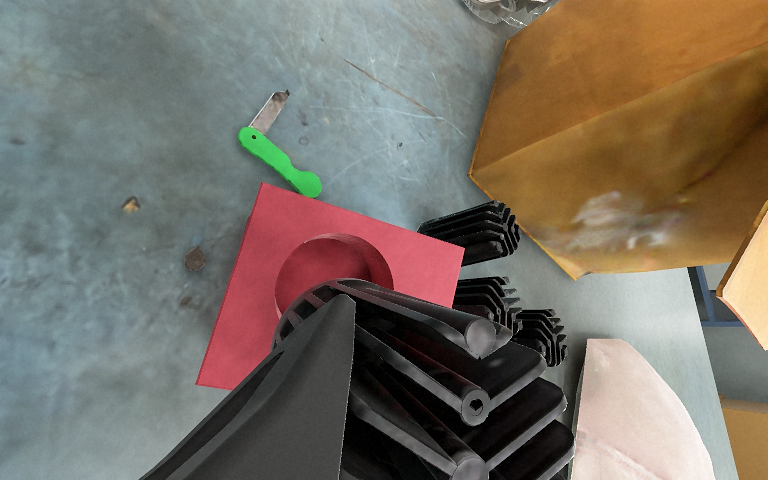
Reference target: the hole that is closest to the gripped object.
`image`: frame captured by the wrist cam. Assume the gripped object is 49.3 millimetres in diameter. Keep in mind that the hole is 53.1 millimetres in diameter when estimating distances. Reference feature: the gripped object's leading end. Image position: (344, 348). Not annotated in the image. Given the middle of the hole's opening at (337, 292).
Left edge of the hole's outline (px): (274, 294)
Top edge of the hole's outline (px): (338, 232)
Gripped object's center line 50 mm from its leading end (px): (399, 406)
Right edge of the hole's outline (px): (394, 290)
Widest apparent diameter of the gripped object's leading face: 149 px
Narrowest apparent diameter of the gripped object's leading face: 134 px

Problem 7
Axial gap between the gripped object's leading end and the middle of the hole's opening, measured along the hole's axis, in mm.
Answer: Can't tell exactly when looking along the axis: about 25 to 41 mm. A side view would help.
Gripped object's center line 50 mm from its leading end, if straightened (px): (393, 408)
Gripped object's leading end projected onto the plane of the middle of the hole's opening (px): (330, 331)

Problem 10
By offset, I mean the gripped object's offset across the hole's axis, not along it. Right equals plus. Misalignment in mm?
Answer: -3.1 mm

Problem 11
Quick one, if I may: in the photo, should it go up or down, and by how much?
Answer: Up, 16.8 mm

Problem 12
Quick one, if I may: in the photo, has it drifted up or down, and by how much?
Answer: Down, 16.8 mm

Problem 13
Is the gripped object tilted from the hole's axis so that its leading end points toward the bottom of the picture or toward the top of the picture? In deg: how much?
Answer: 0°
